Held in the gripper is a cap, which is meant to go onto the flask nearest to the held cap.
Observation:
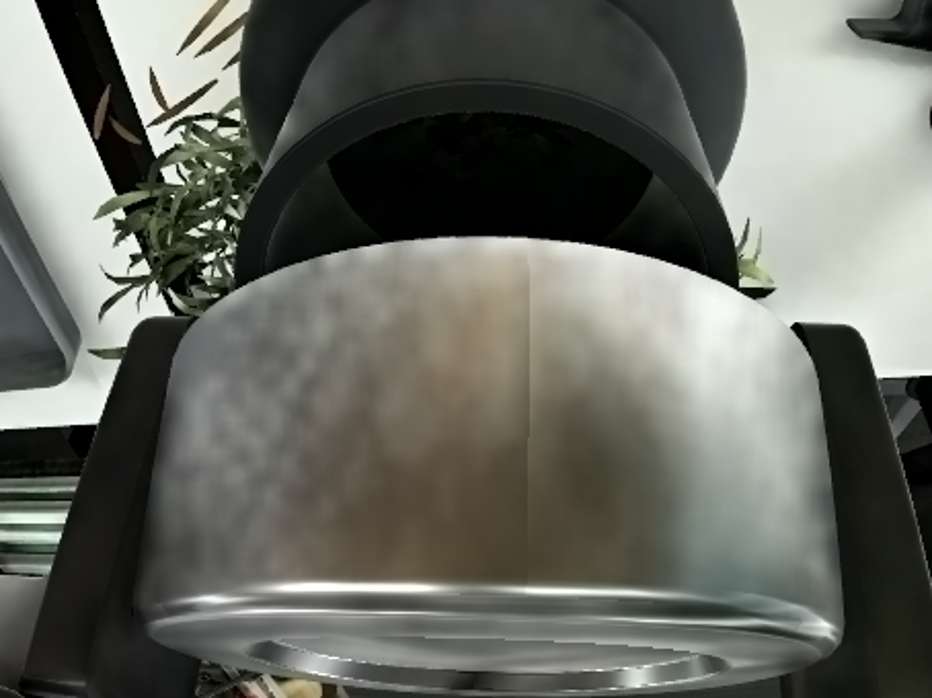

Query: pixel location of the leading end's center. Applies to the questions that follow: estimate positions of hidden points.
(493, 417)
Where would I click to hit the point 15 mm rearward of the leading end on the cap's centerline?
(488, 581)
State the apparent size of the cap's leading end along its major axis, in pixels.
641
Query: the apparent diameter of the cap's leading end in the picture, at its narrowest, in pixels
279
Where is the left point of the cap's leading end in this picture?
(188, 407)
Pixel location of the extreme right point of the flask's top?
(736, 325)
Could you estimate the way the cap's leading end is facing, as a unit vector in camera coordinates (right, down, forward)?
[0.05, -0.91, 0.40]
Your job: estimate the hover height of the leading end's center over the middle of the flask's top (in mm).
10
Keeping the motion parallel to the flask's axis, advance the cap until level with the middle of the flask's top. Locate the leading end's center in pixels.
(496, 337)
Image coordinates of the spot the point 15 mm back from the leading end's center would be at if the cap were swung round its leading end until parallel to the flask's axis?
(489, 559)
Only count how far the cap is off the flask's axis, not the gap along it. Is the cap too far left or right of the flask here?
right
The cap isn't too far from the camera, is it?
Yes, it is.
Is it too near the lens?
No
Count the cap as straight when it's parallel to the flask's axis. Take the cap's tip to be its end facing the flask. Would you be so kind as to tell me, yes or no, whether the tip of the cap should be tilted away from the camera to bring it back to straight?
Yes
